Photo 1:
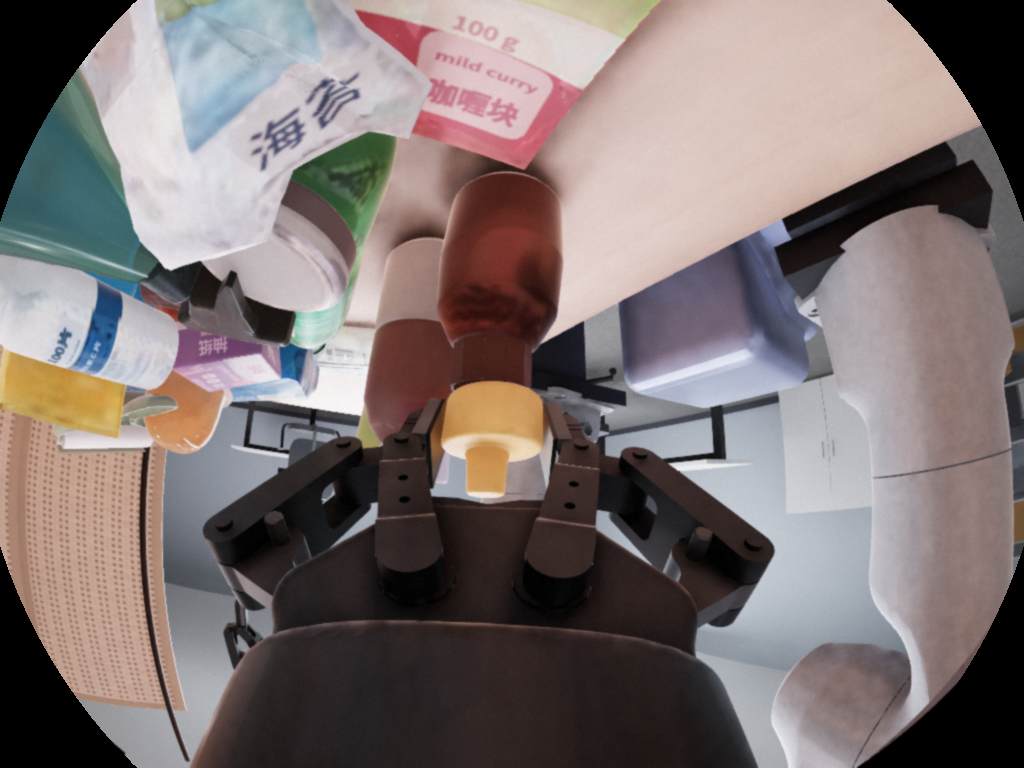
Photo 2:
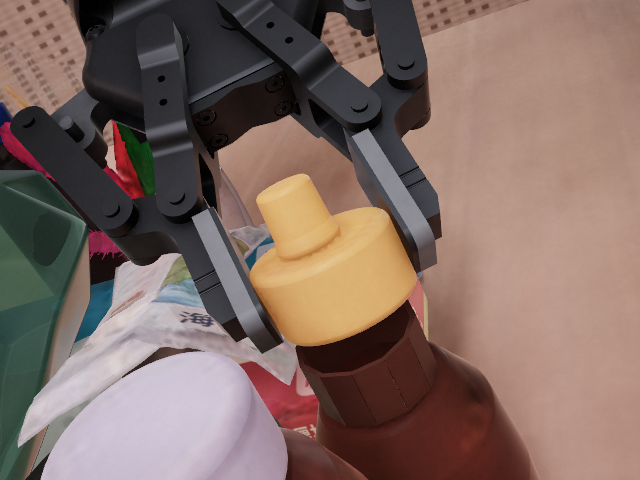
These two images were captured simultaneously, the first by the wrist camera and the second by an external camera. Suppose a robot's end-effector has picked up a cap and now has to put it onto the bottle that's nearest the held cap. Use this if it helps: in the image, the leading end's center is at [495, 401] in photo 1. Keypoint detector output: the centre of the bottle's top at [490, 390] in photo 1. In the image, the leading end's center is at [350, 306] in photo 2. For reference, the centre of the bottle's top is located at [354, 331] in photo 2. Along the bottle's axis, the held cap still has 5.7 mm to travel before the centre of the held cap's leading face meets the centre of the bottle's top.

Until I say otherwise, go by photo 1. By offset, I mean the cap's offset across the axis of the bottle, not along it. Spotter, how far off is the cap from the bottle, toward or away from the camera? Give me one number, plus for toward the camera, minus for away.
+3 mm
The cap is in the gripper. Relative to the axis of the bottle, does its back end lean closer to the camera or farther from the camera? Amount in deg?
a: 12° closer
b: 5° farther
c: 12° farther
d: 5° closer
a
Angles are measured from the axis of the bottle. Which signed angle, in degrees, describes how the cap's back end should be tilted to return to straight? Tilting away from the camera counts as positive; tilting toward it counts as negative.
+12°
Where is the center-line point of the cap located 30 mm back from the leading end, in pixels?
[492, 471]
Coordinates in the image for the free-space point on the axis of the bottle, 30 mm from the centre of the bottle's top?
[487, 459]
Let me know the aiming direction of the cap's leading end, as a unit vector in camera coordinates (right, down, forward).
[0.01, -0.89, 0.46]
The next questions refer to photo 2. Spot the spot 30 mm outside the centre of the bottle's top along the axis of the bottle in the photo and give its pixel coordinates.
[311, 243]
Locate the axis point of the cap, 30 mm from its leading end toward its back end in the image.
[304, 210]
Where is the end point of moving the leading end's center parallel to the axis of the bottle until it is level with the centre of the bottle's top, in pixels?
[358, 322]
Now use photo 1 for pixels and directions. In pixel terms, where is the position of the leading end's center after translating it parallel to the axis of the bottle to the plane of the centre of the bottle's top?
[495, 388]
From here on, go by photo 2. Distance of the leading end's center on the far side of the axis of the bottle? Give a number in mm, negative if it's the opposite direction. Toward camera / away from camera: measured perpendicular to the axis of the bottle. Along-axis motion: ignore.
3
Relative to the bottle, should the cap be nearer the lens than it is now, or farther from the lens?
Nearer
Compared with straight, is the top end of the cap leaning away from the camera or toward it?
Away
